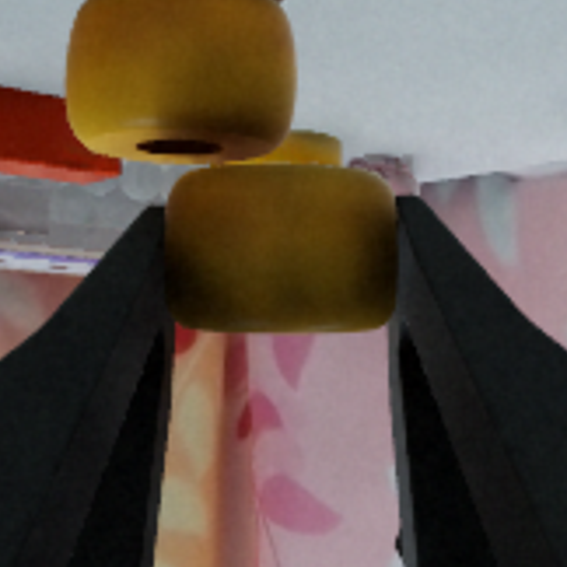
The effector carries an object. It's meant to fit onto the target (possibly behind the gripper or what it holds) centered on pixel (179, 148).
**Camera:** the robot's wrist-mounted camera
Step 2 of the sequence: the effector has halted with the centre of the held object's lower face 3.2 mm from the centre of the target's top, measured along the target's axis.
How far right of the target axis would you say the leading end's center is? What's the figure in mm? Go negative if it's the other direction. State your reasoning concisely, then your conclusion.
Leading end at (282,175), target at (179,148)
Gap along the axis ≈ 3.2 mm
Pushed straight on, it lands at (282,148)
Its miss has a component of 102.8 px right
Scale that way ≈ 8.28 px/mm
Offset = 102.8 / 8.28 = 12.4 mm
So: 12.4

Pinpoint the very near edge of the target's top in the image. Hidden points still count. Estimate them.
(173,126)

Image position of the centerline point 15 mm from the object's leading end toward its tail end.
(281,300)

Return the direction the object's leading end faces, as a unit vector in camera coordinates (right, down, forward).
[0.01, -0.97, 0.25]

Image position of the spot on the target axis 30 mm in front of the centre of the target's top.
(176,398)

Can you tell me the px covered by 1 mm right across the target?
8.2

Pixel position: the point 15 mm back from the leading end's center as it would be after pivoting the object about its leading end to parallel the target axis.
(282,300)
